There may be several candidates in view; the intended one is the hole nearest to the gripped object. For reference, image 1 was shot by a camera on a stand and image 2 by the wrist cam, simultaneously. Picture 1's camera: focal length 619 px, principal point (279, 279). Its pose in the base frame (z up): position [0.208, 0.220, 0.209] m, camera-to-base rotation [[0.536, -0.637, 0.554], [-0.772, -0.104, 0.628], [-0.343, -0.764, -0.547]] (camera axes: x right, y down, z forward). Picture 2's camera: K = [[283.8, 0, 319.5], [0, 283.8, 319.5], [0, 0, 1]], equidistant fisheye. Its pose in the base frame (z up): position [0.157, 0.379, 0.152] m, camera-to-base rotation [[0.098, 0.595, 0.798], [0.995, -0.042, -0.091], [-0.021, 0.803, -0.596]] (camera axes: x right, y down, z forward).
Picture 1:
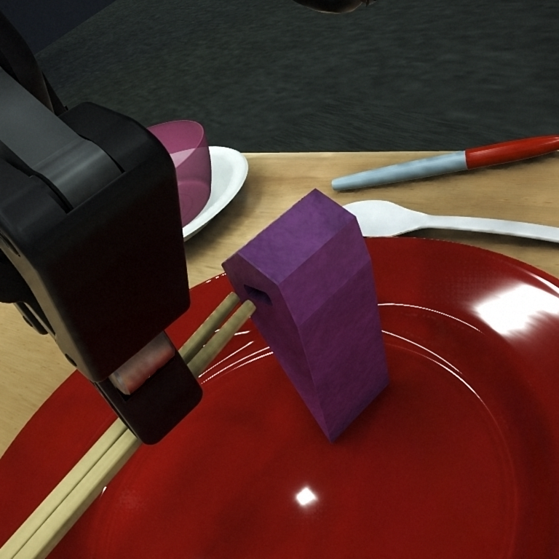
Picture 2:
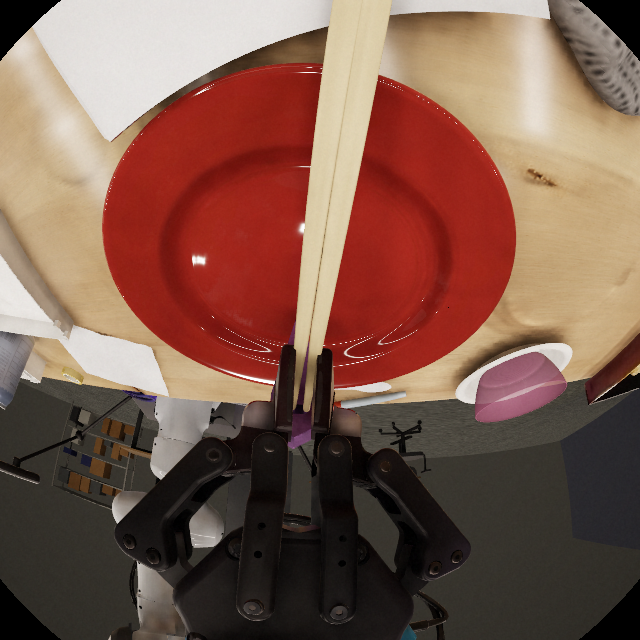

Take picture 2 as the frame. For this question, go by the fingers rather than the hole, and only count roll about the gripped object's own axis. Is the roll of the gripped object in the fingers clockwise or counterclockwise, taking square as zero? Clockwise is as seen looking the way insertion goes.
Clockwise
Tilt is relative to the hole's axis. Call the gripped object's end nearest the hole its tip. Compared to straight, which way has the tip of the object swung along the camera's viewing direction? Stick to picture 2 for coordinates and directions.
Toward the camera
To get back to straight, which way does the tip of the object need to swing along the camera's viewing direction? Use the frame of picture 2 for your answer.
Away from the camera
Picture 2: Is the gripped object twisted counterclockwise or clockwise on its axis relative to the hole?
Clockwise
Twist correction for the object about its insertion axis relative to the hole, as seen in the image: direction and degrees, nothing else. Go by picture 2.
counterclockwise 6°
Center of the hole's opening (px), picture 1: (257, 295)
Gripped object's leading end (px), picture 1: (243, 300)
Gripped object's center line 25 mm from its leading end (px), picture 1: (191, 359)
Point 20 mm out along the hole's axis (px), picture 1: (212, 334)
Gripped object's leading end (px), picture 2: (299, 407)
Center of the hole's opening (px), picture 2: (295, 408)
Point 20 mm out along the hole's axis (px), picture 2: (296, 396)
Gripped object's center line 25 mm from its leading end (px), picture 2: (303, 383)
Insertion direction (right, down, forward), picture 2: [-0.11, 0.59, 0.80]
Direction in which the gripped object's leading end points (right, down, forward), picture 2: [-0.12, 0.72, 0.68]
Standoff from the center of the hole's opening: 4 mm
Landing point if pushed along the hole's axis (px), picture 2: (299, 410)
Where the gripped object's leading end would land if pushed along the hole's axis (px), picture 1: (253, 292)
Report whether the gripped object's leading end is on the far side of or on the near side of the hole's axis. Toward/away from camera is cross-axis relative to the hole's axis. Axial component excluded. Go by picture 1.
Far side
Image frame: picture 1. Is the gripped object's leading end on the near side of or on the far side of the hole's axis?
Far side
